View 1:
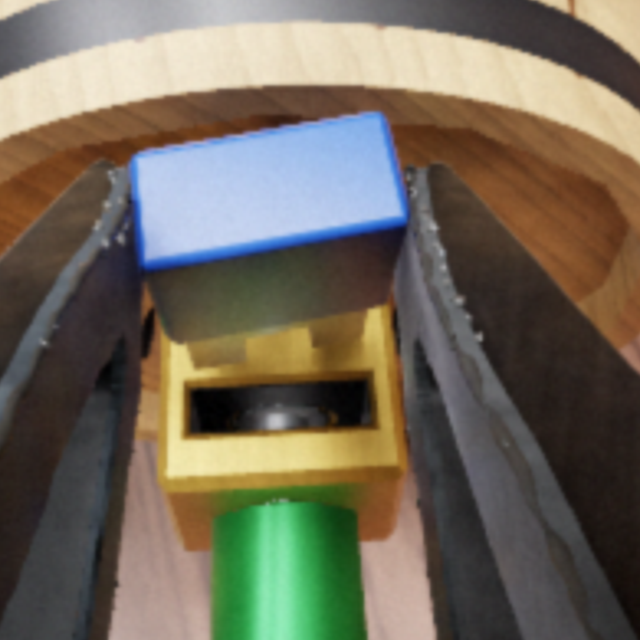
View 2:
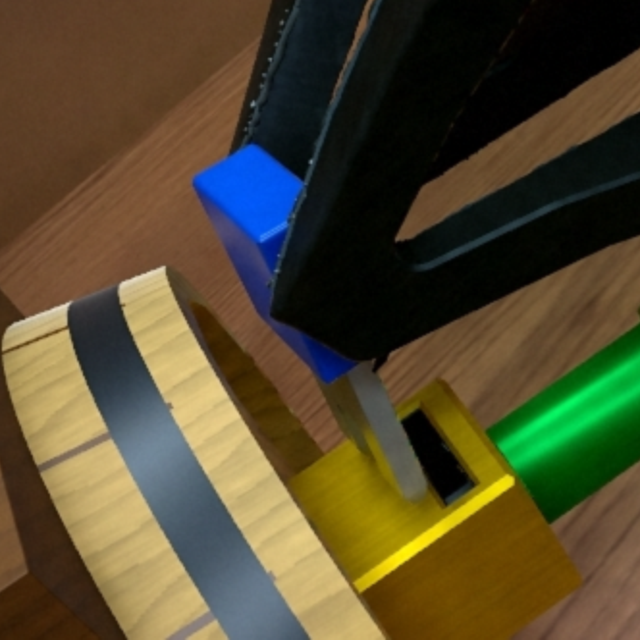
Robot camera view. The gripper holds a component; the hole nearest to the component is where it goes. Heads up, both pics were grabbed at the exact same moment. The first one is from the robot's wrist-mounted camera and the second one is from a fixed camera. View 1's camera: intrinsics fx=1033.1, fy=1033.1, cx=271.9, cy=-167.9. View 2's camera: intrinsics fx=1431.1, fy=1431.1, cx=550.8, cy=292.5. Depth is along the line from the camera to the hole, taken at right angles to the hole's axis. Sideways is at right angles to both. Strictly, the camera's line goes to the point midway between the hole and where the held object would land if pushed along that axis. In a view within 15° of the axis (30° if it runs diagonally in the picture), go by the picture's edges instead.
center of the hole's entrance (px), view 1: (279, 404)
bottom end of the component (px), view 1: (277, 342)
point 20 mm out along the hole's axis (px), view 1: (275, 335)
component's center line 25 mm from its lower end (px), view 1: (273, 280)
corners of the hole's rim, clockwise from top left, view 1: (187, 383), (369, 373), (374, 425), (186, 435)
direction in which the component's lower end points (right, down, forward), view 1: [0.02, 0.63, 0.77]
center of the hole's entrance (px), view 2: (430, 452)
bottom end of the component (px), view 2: (390, 470)
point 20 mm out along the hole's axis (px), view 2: (369, 361)
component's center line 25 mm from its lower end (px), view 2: (329, 342)
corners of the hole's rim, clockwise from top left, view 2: (388, 423), (418, 402), (476, 482), (443, 505)
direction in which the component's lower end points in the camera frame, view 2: [0.25, 0.75, 0.61]
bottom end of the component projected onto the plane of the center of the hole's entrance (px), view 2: (394, 476)
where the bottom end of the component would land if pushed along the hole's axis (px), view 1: (277, 347)
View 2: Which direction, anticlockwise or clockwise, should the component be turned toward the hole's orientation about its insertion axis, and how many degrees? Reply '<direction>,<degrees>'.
clockwise,7
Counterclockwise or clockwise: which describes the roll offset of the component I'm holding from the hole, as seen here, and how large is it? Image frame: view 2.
Counterclockwise, 7°.
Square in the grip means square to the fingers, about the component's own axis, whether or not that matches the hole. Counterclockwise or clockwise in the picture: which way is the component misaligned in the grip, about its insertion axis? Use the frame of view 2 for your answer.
counterclockwise
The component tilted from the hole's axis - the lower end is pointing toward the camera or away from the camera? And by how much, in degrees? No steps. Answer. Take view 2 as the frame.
0°
